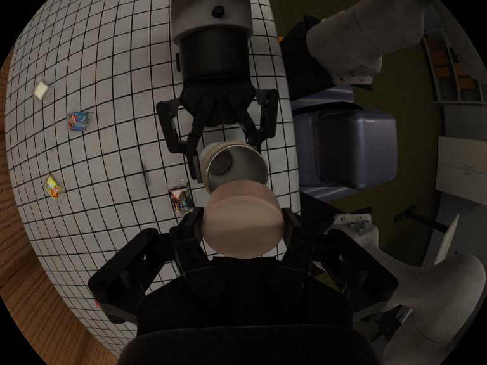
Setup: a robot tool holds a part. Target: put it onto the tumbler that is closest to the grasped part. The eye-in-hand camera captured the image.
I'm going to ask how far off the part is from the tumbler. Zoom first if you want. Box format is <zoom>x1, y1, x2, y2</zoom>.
<zoom>140, 100, 340, 300</zoom>
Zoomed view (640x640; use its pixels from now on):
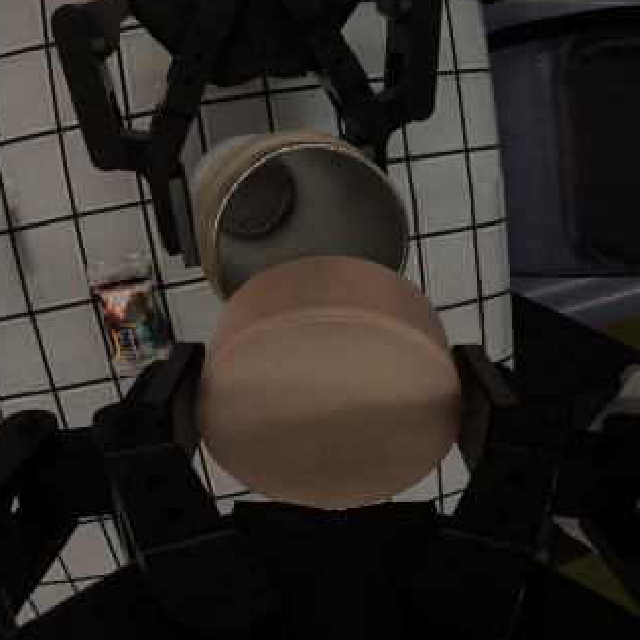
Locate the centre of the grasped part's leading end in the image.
(328, 360)
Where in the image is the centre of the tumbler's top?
(315, 245)
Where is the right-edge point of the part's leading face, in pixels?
(445, 365)
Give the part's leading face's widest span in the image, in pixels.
236 px
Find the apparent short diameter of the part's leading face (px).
190 px
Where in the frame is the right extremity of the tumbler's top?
(411, 241)
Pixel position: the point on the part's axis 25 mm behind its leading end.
(329, 425)
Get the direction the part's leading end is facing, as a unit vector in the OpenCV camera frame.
[-0.01, -0.47, 0.89]
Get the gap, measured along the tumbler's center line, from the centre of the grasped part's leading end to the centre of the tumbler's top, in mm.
12 mm
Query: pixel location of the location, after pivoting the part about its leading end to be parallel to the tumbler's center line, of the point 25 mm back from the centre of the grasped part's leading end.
(355, 399)
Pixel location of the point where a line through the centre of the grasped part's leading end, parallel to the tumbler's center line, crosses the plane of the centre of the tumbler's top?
(318, 346)
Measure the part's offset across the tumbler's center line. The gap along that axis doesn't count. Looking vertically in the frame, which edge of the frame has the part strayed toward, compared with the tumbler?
The bottom edge
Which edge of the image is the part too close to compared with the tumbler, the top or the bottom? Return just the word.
bottom
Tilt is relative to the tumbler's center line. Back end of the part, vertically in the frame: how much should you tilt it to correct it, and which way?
16°, up
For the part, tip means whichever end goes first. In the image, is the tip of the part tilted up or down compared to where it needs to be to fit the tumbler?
up
